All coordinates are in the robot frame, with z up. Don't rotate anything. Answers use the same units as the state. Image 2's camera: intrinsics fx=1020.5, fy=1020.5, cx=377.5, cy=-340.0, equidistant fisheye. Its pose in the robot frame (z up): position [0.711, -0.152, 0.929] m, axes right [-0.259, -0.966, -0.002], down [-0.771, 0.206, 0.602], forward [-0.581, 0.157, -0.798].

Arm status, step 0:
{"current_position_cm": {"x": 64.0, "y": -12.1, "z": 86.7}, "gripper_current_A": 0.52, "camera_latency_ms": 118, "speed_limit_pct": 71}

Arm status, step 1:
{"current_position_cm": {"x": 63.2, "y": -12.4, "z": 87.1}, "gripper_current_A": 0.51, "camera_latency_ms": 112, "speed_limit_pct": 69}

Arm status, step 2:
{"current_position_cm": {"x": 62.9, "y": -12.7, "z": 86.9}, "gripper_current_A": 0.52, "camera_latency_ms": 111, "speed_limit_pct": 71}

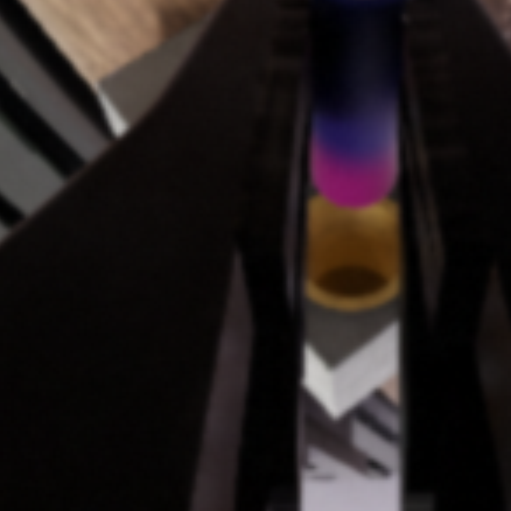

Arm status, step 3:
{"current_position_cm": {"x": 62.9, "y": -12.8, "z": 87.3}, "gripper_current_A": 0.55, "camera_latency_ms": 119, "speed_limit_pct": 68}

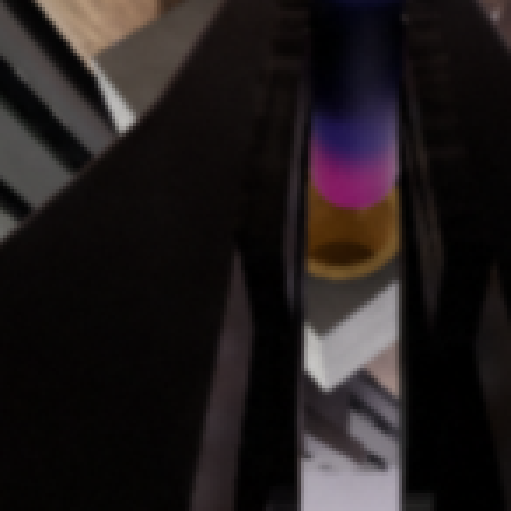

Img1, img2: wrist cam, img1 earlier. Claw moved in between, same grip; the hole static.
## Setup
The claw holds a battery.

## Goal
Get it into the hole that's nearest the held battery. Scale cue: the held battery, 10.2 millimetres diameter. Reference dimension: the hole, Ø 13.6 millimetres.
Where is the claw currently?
{"x": 62.9, "y": -12.8, "z": 87.3}

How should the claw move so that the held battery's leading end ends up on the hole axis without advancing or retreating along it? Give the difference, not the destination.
{"x": 0.0, "y": 0.2, "z": 0.2}

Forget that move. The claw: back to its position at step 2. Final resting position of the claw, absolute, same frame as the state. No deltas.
{"x": 62.9, "y": -12.7, "z": 86.9}
